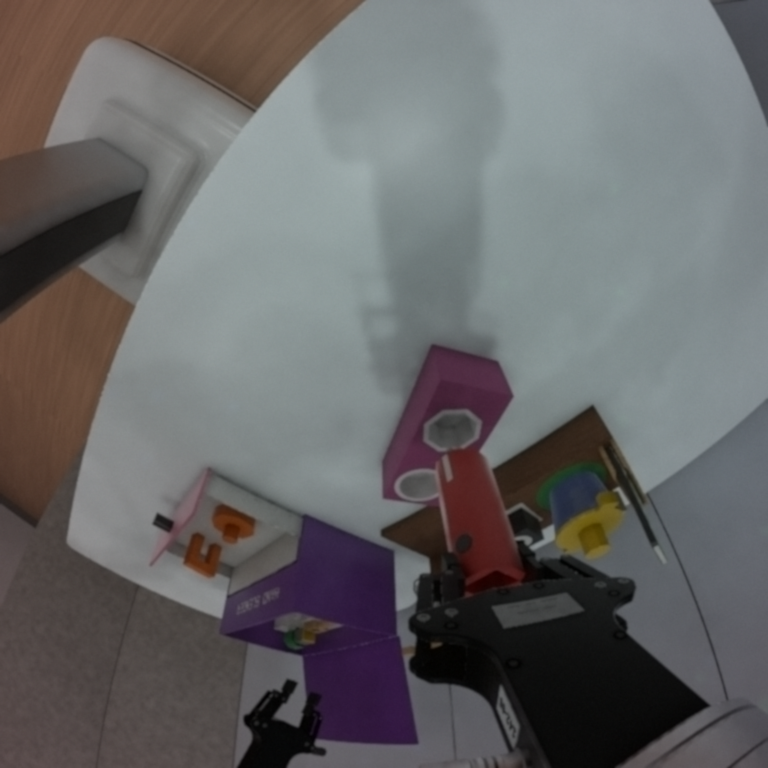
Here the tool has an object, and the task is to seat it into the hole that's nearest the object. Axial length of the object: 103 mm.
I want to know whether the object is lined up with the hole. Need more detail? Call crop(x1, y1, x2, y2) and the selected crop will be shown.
crop(270, 320, 600, 650)
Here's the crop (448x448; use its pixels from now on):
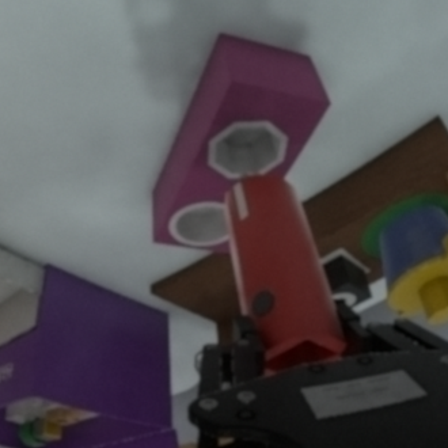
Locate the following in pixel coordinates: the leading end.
[254, 180]
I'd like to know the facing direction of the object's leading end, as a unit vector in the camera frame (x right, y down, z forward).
[-0.03, -0.52, 0.86]
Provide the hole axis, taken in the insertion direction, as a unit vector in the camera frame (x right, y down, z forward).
[-0.02, -0.61, 0.79]
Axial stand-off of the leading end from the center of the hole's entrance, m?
0.021 m
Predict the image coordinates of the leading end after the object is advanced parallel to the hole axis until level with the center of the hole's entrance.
[247, 151]
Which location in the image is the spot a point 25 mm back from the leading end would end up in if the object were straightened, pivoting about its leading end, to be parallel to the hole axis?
[261, 218]
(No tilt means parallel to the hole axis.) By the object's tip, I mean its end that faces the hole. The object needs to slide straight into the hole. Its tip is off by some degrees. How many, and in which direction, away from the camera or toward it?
6 degrees, away from the camera.
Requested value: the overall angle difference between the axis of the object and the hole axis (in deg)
6°
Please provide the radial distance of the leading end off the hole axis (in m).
0.000 m
